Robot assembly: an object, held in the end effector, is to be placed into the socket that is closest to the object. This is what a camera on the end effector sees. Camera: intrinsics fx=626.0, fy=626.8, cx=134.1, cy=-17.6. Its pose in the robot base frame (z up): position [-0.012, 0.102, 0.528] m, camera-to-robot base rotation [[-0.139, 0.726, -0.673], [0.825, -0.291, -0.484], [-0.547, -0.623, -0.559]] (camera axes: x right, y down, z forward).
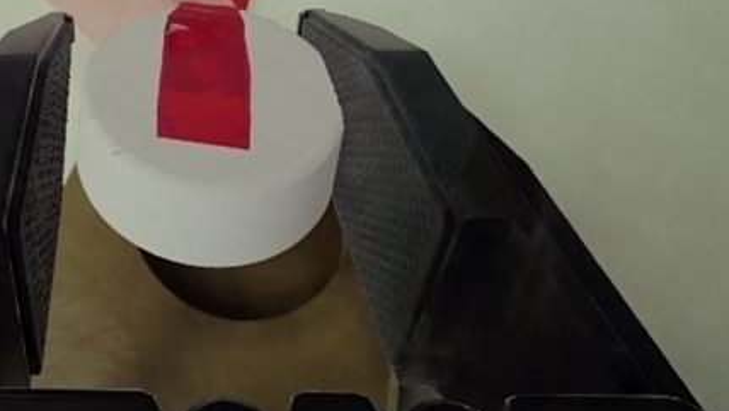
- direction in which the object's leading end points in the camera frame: [-0.01, 0.81, 0.58]

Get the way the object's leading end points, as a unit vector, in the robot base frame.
[0.20, -0.53, -0.82]
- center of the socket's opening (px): (237, 202)

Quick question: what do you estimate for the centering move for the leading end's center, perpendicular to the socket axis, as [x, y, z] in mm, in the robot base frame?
[-3.7, 5.2, -2.8]
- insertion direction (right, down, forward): [0.09, 0.69, 0.72]

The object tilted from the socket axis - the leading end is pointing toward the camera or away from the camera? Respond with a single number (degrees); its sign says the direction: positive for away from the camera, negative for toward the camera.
-12
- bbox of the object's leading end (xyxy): [76, 61, 332, 267]
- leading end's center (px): (204, 147)
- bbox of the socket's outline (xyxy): [130, 109, 349, 319]
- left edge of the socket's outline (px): (130, 194)
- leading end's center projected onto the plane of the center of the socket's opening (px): (205, 217)

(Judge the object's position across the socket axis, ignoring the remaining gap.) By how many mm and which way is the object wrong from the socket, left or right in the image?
6.0 mm left

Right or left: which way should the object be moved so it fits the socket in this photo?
right

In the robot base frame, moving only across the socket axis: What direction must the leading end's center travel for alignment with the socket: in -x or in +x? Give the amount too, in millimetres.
-x, 3.7 mm

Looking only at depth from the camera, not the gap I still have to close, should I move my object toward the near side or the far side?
Toward the far side.

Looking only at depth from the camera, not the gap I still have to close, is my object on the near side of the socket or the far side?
It's on the near side.
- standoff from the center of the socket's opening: 26.9 mm

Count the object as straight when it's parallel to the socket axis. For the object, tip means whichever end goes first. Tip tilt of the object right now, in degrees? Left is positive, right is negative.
+5°
